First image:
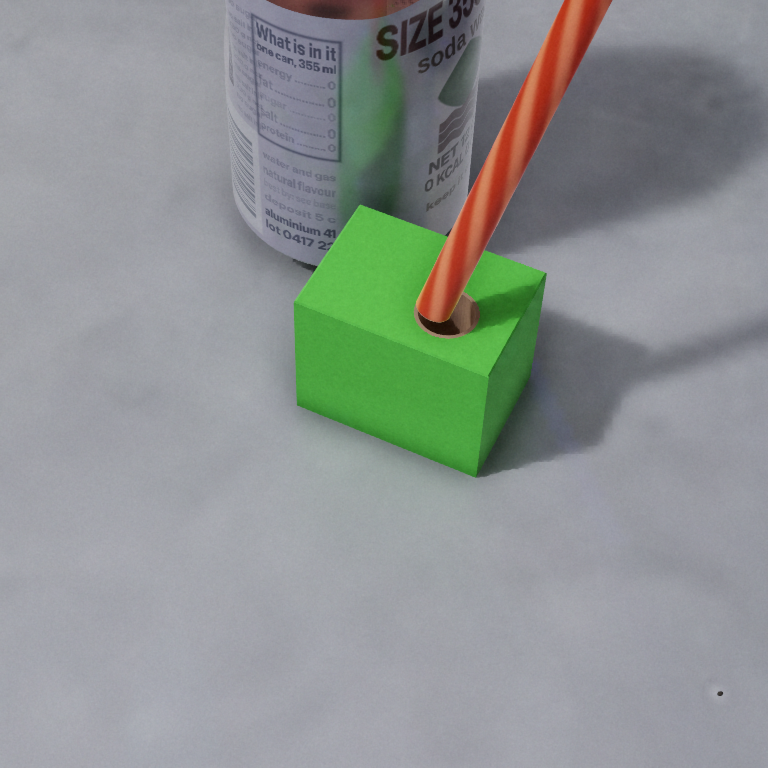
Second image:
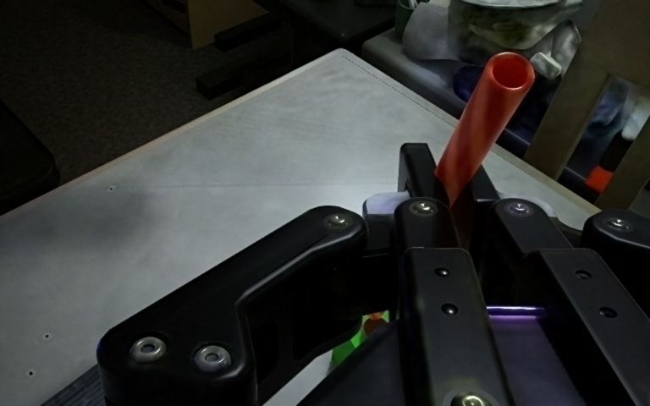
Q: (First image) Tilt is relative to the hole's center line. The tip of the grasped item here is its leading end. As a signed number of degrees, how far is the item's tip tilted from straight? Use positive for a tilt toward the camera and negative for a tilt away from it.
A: +13°
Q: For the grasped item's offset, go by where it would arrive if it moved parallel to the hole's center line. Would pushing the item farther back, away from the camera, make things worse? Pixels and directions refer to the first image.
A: No
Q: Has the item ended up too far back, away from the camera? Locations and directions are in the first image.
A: No
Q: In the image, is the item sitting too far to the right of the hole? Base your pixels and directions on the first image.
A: No
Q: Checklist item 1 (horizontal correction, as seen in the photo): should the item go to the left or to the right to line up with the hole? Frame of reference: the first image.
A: Right
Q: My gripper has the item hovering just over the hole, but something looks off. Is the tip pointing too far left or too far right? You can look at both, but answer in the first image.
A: Too far left.
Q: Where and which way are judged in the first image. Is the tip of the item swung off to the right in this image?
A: No.
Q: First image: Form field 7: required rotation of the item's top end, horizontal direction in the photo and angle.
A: Left, 18°
